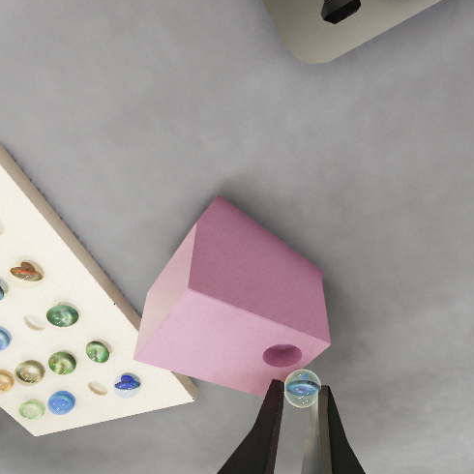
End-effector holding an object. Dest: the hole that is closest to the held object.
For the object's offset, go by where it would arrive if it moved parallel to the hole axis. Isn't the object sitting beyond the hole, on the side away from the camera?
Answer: Yes
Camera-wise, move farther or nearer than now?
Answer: Nearer
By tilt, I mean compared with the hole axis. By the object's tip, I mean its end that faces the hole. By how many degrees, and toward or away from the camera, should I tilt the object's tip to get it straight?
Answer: 4.1 degrees, away from the camera.
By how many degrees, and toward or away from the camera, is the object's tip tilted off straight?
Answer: 4.1 degrees, toward the camera.
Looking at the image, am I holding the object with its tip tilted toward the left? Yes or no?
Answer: No
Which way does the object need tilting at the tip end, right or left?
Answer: Left
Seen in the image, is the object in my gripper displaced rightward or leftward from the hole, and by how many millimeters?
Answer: Rightward, 7.2 mm
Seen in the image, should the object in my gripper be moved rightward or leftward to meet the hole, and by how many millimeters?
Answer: Leftward, 7.2 mm
